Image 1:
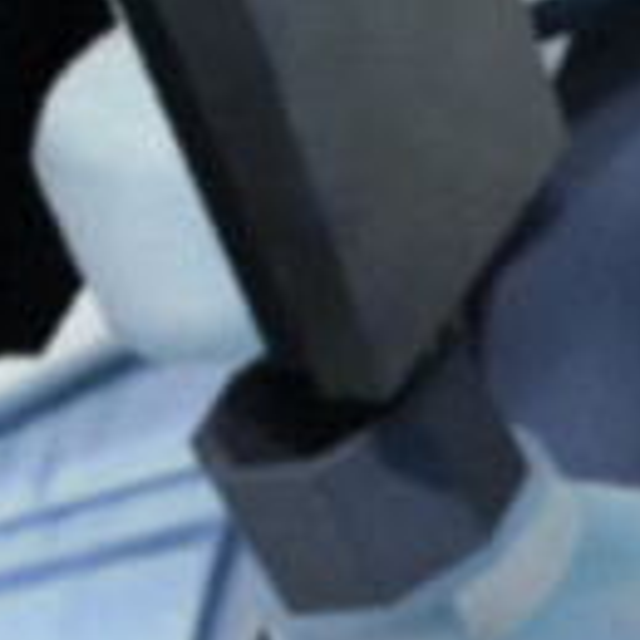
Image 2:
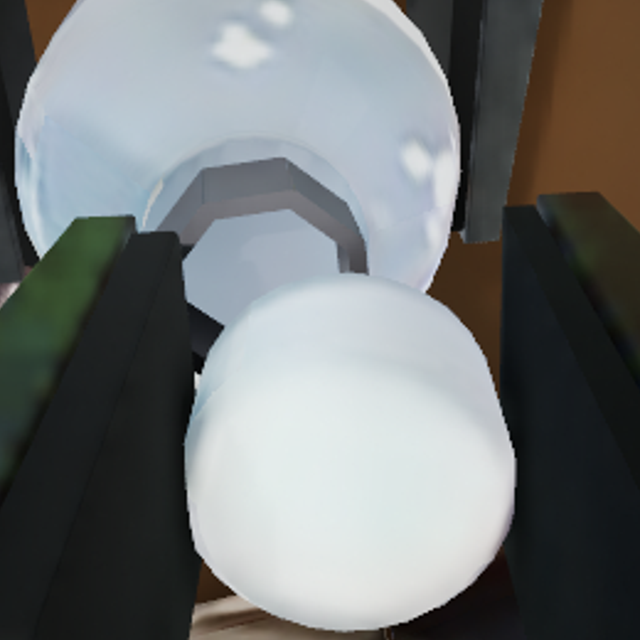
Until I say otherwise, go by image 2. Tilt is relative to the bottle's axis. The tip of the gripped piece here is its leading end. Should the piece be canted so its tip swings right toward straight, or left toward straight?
Left
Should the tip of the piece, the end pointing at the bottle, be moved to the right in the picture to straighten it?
No
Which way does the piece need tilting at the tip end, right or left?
Left
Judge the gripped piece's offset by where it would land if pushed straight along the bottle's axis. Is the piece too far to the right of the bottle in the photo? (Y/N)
Y
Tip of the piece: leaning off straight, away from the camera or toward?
Away
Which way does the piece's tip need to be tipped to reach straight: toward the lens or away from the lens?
Toward the lens, by 2°.
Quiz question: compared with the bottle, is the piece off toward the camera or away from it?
Away from it
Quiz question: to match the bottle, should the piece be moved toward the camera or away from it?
Toward it
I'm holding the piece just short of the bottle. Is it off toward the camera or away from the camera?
It's off away from the camera.
